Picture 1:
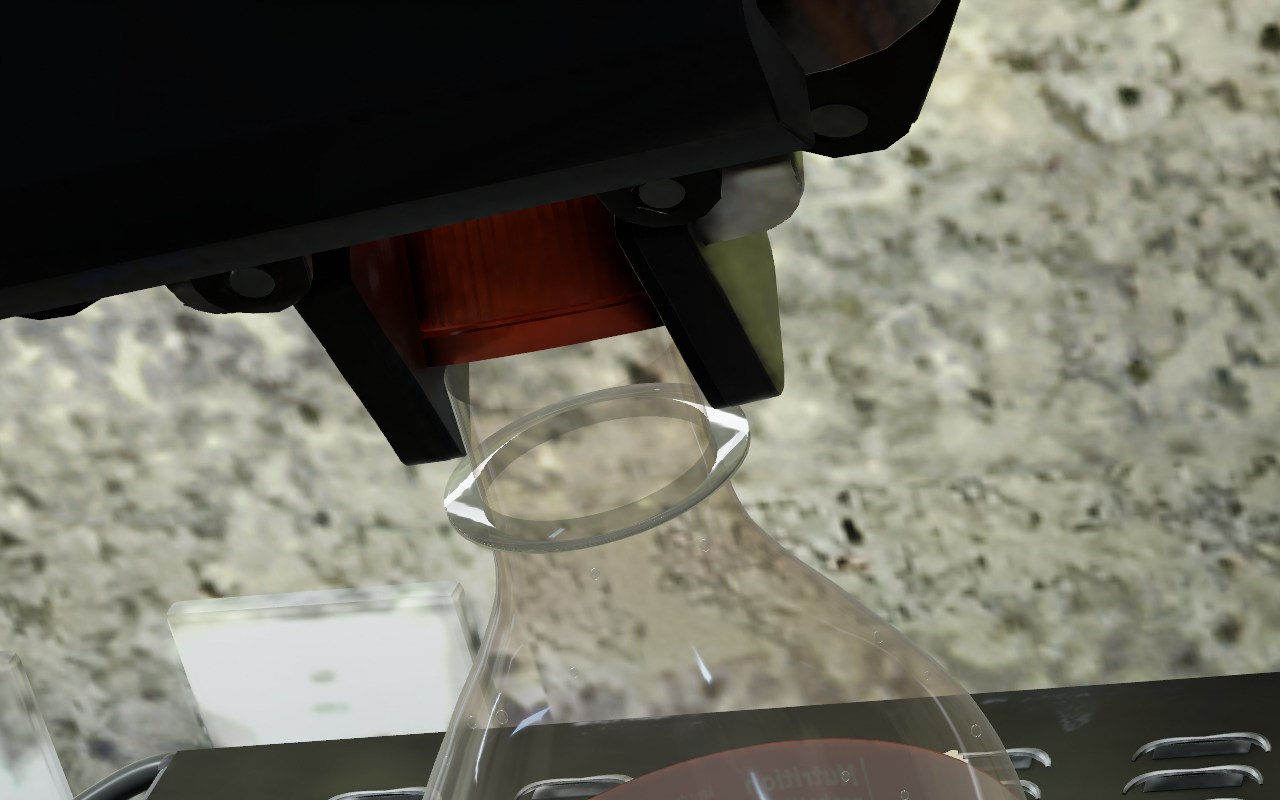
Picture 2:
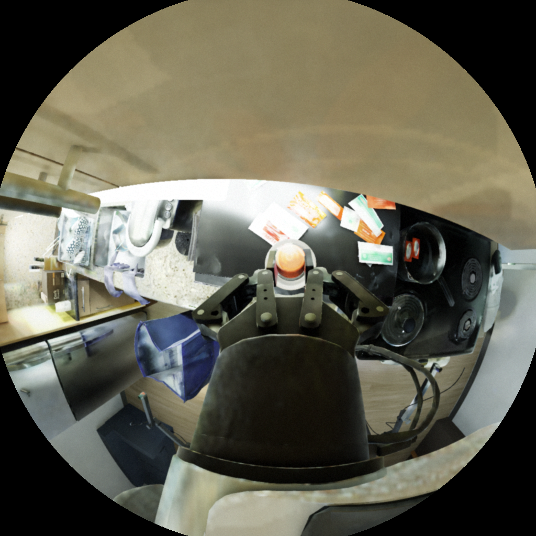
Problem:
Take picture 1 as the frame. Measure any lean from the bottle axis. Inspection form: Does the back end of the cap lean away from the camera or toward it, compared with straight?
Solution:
The back end leans 22° away from the camera.
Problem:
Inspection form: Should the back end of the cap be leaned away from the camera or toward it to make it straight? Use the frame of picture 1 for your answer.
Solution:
The back end should be leaned 22° toward the camera.
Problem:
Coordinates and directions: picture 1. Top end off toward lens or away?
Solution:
away
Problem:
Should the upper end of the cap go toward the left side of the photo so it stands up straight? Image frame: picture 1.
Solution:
Yes
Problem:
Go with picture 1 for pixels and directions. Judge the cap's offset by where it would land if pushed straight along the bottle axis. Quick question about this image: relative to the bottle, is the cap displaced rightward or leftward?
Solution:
It's displaced rightward.
